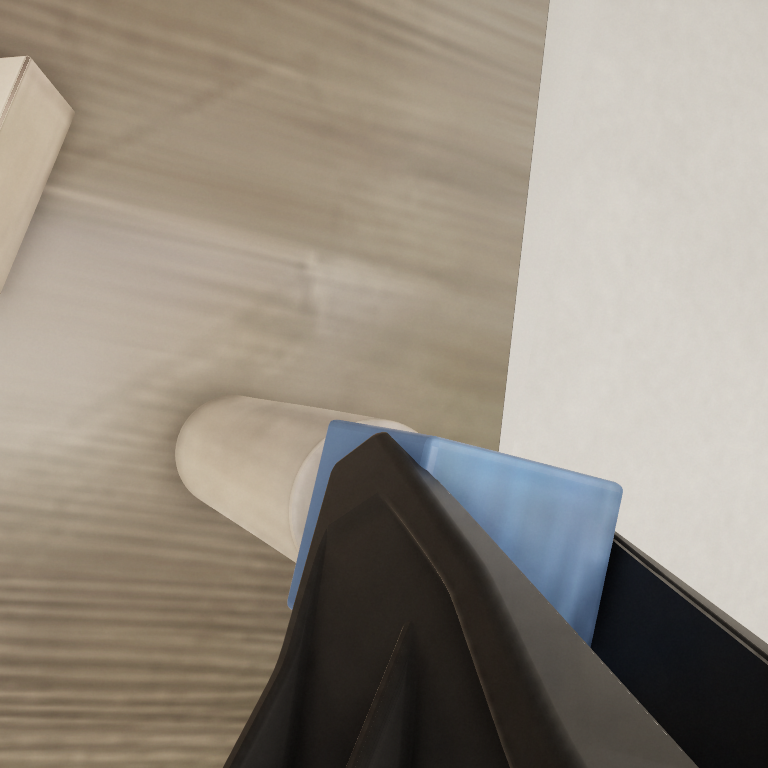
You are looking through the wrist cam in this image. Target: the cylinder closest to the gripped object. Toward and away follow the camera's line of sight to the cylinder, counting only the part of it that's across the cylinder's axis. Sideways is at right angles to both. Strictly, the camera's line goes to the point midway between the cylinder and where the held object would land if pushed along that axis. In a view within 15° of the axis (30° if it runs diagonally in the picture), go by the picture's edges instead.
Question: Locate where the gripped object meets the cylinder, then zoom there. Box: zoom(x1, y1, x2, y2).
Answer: zoom(150, 300, 600, 750)
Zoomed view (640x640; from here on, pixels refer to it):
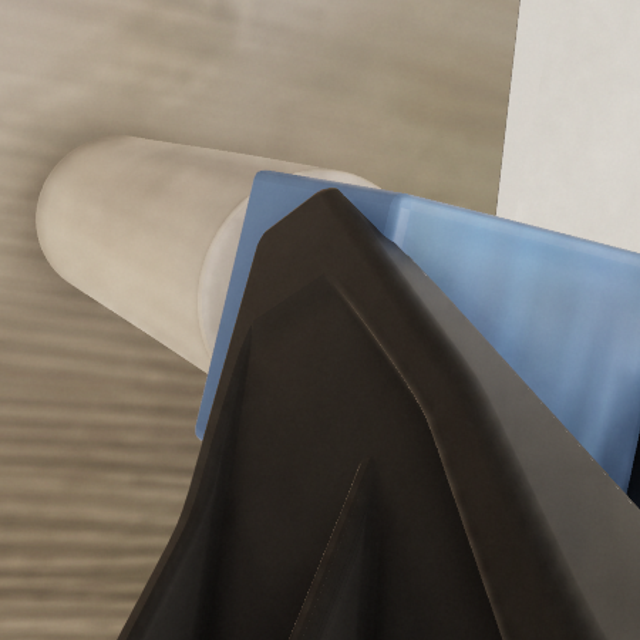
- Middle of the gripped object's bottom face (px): (350, 325)
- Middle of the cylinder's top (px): (318, 292)
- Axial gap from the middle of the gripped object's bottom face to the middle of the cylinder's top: 17.6 mm
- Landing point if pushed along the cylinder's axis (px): (284, 297)
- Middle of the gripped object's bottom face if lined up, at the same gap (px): (388, 319)
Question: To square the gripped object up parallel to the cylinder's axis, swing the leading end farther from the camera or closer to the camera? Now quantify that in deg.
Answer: Farther, 1°
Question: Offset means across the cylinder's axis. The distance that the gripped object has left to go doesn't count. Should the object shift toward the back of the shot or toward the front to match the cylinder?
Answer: Toward the back
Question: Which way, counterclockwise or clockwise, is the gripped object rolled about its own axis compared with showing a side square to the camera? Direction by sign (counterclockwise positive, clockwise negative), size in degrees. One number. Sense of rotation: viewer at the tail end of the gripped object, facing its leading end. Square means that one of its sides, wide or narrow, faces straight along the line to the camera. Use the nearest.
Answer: 9
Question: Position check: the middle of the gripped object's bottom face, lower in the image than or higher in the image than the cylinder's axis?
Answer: Lower
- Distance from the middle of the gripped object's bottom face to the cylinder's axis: 4.5 mm
